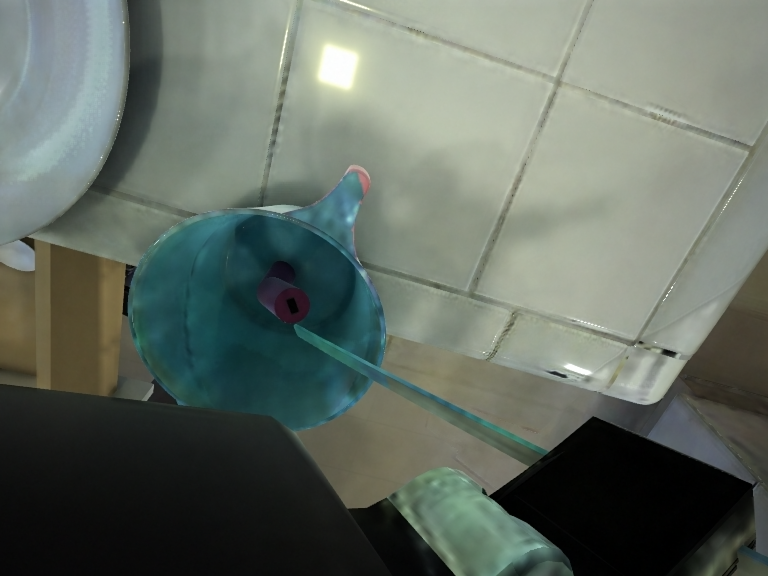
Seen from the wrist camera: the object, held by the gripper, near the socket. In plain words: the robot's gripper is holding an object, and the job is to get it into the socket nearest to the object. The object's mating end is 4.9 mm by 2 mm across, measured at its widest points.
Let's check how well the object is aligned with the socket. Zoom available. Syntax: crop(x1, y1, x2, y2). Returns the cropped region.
crop(260, 270, 360, 370)
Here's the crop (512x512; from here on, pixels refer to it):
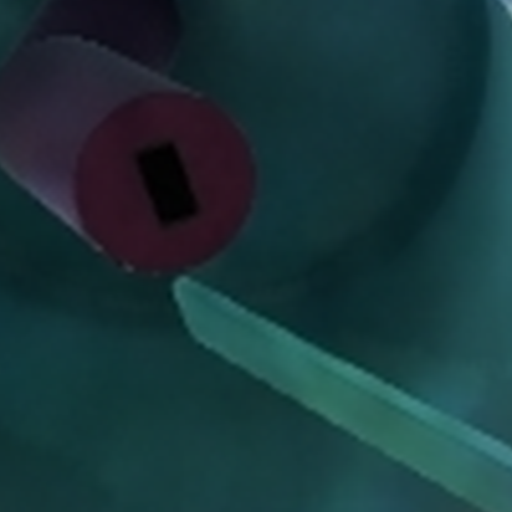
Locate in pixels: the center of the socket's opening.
(167, 183)
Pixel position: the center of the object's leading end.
(187, 306)
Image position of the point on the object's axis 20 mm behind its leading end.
(300, 363)
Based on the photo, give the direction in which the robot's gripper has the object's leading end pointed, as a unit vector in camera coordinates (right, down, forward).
[-0.53, -0.11, 0.84]
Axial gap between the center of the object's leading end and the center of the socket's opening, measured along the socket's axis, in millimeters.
7.8 mm
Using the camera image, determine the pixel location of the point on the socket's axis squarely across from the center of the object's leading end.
(195, 202)
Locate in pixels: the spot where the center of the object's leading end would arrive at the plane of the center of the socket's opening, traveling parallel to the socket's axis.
(160, 283)
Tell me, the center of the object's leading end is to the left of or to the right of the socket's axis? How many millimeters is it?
Left, 0.8 mm
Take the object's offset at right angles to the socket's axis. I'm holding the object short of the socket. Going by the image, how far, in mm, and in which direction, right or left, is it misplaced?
0.8 mm, left
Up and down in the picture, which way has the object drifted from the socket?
Down
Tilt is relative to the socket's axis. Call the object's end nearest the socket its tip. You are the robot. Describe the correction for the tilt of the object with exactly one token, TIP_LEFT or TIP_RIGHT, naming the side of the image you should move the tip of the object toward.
TIP_RIGHT
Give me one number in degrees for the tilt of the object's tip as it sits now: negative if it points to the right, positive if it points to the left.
+6°
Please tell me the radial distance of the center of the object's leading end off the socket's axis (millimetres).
7.6 mm
